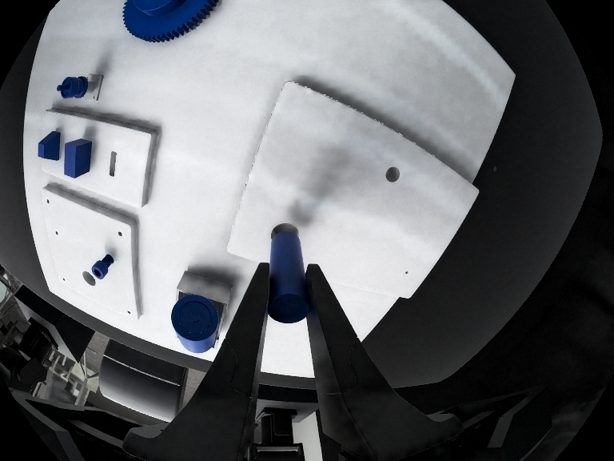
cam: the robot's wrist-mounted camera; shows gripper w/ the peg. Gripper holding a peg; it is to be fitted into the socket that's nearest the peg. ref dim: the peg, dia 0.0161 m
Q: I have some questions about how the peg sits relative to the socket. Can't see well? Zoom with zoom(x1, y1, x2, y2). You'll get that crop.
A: zoom(180, 180, 340, 340)
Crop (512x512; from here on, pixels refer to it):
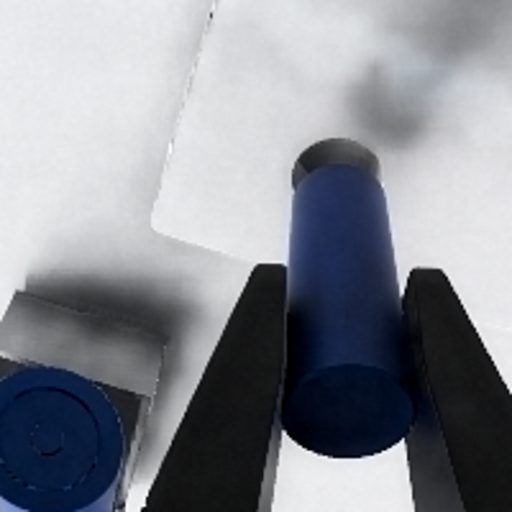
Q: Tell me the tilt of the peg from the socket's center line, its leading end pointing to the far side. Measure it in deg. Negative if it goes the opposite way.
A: +1
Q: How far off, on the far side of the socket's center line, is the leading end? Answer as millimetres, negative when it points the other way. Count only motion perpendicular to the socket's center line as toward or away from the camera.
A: -2.1
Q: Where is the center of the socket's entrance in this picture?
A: (337, 179)
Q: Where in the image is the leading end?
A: (339, 204)
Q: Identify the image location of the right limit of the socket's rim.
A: (383, 177)
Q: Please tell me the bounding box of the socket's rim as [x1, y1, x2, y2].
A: [292, 138, 383, 217]
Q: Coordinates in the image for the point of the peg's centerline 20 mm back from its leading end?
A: (341, 273)
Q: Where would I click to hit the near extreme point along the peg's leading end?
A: (337, 162)
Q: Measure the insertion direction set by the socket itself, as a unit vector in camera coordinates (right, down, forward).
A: [-0.10, -0.47, 0.88]
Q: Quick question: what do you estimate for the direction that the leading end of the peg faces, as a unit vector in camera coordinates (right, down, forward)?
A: [-0.10, -0.45, 0.89]
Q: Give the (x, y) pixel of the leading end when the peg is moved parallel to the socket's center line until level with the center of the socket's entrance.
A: (337, 169)
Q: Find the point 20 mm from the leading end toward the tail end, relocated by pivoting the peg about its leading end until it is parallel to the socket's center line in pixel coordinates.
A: (342, 275)
